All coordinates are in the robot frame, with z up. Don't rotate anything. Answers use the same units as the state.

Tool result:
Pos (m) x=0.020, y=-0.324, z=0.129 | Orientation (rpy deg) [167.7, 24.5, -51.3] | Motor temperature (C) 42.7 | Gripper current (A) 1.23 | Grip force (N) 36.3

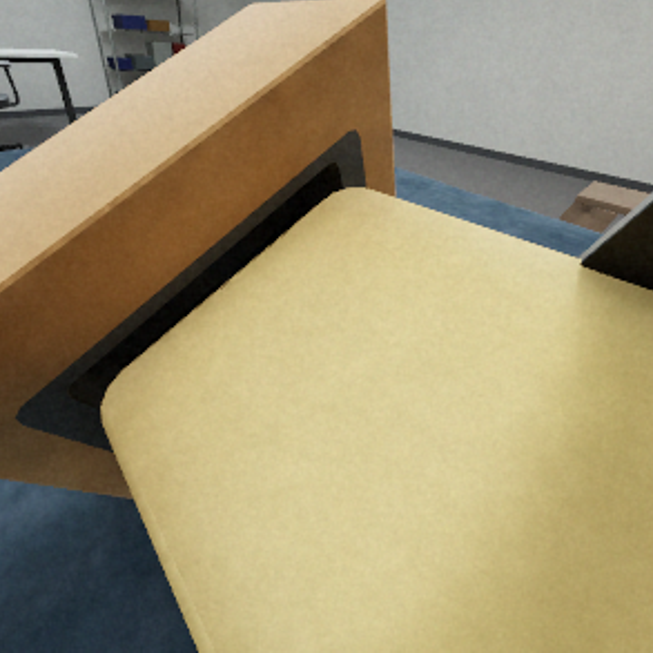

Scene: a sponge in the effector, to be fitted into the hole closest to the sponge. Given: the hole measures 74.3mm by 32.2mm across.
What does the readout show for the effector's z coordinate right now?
0.129 m
